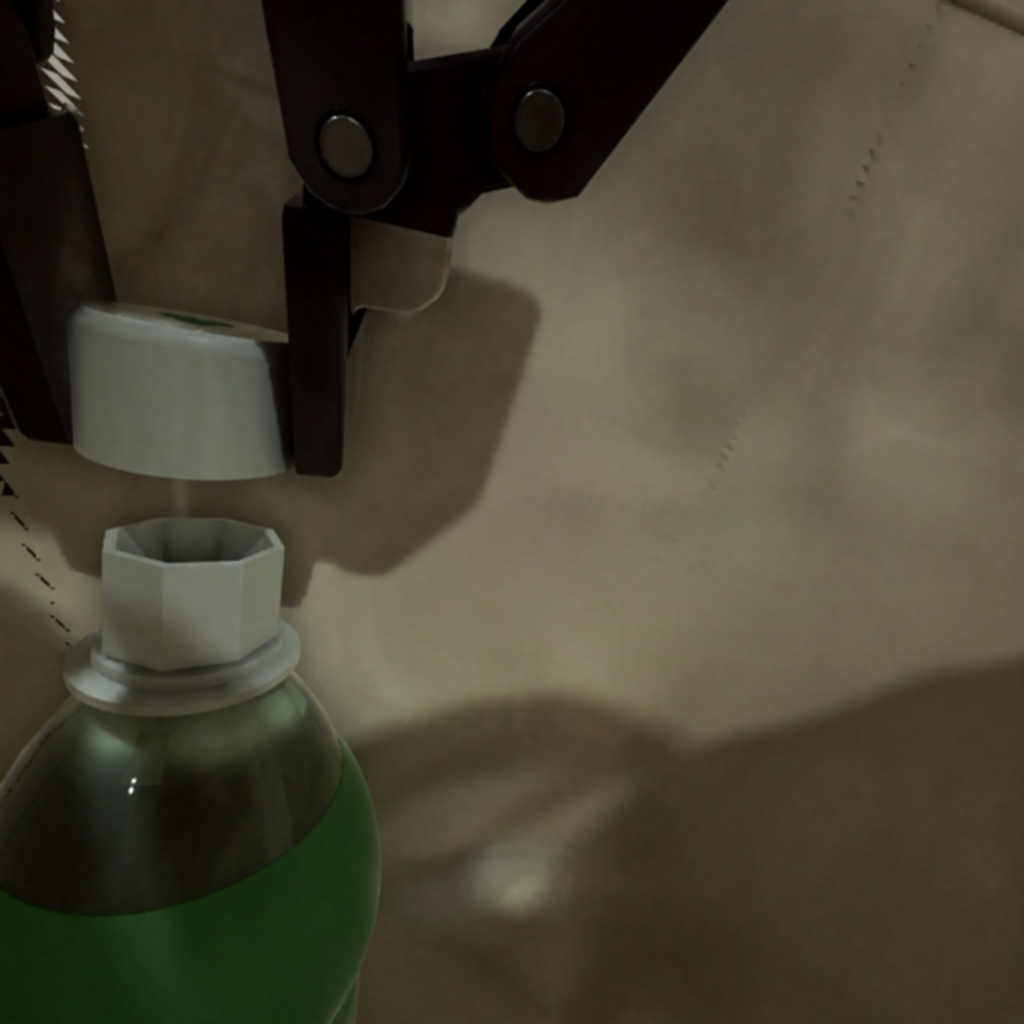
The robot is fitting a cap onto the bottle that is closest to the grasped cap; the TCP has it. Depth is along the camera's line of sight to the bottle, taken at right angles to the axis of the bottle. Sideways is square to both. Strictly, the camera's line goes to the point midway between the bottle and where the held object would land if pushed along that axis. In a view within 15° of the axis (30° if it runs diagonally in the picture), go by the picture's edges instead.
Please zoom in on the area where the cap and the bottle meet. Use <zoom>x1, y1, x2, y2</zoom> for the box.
<zoom>0, 280, 440, 720</zoom>
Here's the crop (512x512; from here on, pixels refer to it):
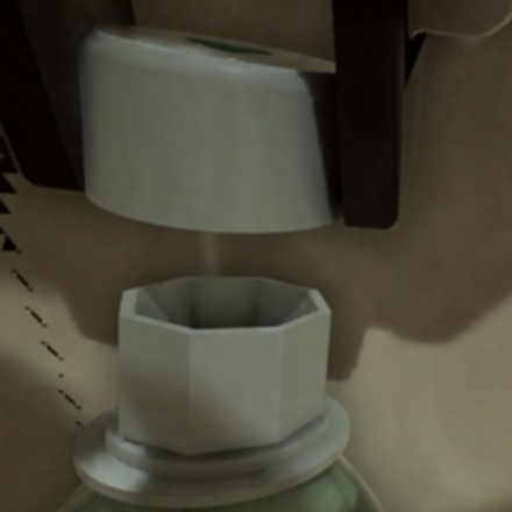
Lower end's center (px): (230, 195)
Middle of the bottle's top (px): (231, 300)
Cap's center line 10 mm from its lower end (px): (231, 121)
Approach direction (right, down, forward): [-0.18, 0.96, 0.22]
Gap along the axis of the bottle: 12.9 mm
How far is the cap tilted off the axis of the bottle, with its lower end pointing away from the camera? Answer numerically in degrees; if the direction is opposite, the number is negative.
6
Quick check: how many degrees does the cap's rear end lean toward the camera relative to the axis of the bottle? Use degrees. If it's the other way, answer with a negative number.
6
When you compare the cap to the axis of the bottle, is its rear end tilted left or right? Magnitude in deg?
1 degree left
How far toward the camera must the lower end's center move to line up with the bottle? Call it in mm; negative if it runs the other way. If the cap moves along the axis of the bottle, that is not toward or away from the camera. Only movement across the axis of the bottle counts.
5.7
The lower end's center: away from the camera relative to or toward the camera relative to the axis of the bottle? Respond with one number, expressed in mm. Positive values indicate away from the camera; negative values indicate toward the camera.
5.7
